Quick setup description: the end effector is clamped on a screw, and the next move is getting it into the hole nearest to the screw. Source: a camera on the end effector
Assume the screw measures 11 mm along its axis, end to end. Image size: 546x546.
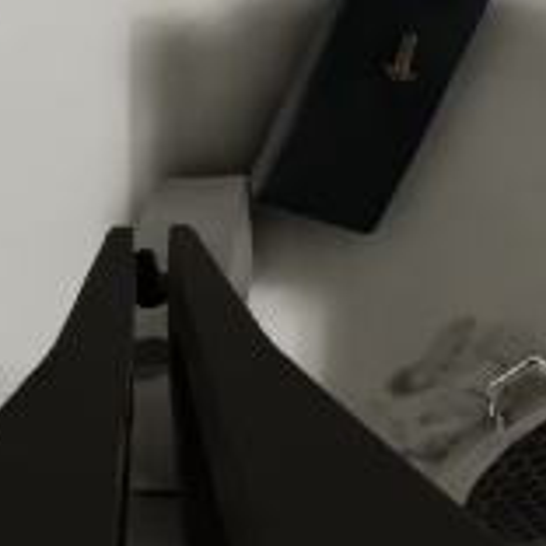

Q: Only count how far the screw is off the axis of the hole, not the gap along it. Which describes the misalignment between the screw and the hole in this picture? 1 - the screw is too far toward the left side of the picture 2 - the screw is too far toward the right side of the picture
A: 2
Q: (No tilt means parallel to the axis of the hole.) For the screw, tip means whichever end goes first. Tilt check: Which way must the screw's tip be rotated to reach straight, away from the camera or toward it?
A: The tip must be rotated 19° toward the camera.
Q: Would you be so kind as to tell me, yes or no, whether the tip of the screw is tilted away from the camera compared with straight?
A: Yes
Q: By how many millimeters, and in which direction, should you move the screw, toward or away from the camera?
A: 7.2 mm away from the camera
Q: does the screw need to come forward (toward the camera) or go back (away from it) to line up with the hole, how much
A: back, 7.2 mm
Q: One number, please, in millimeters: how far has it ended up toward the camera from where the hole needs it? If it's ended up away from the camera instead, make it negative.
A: +7.2 mm
